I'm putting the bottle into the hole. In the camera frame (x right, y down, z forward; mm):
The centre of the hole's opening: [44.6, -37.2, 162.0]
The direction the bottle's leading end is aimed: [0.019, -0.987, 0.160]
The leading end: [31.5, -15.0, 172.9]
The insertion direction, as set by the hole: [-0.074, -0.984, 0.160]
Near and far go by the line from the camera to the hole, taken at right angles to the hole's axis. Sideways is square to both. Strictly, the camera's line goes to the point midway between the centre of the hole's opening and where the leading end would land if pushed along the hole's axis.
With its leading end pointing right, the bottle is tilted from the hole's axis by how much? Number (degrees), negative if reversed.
5.2
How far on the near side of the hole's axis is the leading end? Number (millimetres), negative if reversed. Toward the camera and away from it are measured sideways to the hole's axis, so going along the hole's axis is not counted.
-10.2
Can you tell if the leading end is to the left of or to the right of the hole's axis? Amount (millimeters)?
left, 17.7 mm
